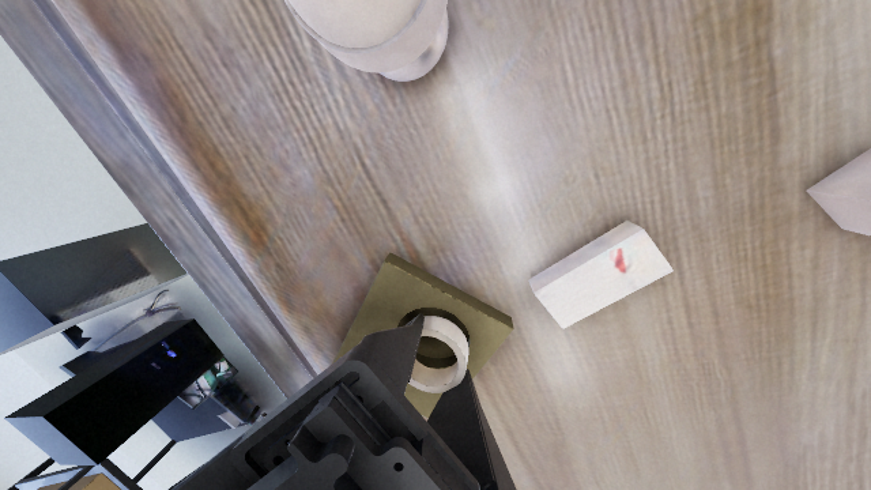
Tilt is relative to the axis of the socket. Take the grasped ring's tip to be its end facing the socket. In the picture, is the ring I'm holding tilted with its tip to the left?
No

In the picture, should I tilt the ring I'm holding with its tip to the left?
Yes

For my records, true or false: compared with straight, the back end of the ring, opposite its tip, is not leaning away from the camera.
True

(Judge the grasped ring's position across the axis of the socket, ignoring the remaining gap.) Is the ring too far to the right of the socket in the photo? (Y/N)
Y

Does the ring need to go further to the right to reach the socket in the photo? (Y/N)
N
